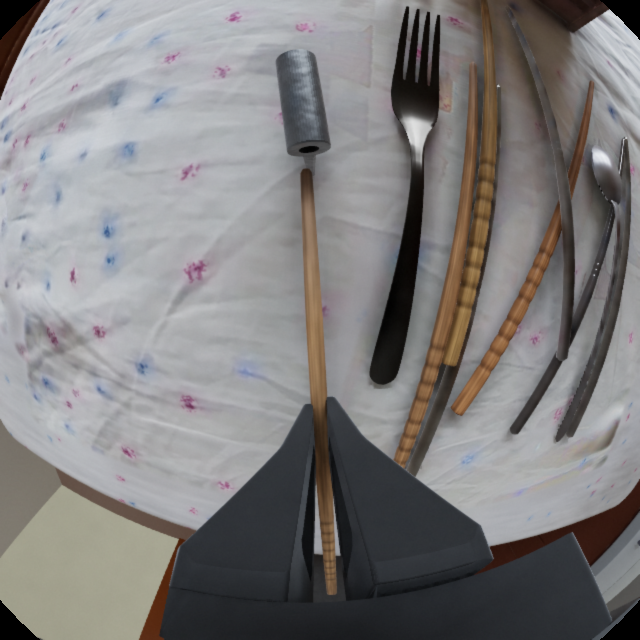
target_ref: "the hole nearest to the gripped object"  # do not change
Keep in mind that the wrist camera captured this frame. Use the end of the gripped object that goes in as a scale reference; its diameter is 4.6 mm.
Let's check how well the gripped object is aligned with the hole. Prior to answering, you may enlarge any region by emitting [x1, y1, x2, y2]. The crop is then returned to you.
[220, 120, 350, 250]
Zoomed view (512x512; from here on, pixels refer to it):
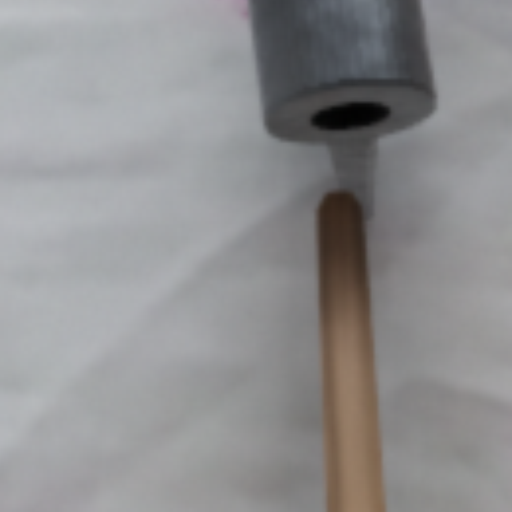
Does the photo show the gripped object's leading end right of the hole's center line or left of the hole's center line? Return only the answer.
Left
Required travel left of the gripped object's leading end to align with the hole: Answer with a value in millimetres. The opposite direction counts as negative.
-2
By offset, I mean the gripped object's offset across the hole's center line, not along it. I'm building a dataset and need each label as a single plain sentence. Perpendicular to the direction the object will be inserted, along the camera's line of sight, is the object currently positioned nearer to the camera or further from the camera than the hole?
It is positioned further from the camera.
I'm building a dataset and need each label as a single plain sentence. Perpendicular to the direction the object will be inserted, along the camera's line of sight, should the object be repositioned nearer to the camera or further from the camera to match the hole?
It should be repositioned nearer to the camera.
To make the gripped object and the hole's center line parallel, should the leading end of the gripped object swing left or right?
Left
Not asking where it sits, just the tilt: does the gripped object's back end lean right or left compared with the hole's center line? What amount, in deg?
Left, 5°
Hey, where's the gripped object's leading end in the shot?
(339,194)
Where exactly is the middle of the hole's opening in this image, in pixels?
(350,116)
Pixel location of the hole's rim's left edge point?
(309,122)
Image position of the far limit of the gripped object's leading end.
(340,200)
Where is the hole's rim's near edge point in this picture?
(349,102)
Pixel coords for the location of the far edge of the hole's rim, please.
(352,128)
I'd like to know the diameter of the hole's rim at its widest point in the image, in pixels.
81 px
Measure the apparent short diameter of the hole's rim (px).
26 px
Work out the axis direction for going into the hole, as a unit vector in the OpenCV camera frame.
[-0.13, -0.96, -0.24]
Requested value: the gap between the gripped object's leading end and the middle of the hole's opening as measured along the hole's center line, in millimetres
5 mm
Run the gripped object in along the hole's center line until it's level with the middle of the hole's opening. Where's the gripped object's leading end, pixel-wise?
(330,137)
